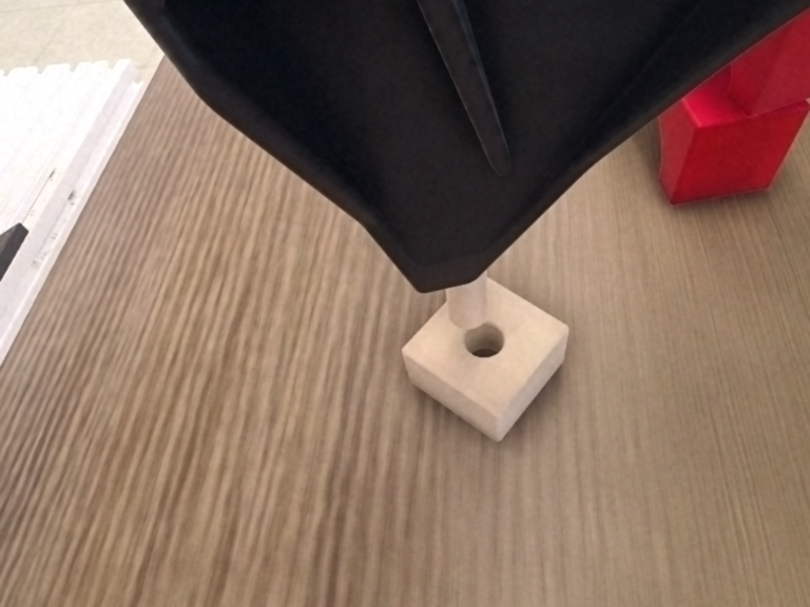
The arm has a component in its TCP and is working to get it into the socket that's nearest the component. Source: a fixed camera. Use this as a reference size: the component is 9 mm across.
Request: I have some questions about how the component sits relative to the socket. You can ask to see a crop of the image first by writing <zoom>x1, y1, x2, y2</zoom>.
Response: <zoom>420, 260, 550, 390</zoom>
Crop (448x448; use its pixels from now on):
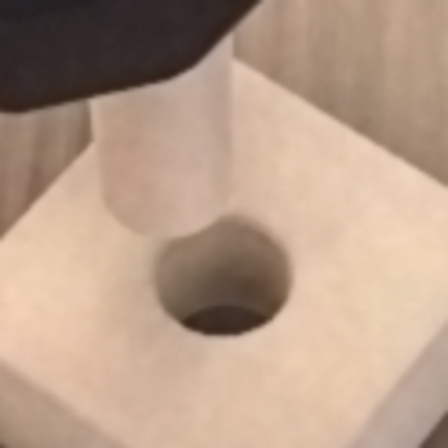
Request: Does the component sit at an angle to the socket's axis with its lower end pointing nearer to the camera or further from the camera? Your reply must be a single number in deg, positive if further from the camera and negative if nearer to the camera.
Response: -0.5
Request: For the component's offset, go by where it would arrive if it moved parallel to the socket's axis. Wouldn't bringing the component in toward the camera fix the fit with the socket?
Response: Yes
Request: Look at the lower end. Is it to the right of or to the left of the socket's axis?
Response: Left
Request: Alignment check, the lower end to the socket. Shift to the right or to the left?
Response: Right
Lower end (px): [167, 184]
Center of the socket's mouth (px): [222, 272]
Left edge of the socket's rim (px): [153, 276]
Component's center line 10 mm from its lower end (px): [160, 96]
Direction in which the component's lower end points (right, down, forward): [0.13, 0.56, 0.82]
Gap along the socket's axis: 7.5 mm
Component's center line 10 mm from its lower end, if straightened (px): [159, 98]
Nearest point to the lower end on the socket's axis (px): [219, 214]
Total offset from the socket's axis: 4.2 mm
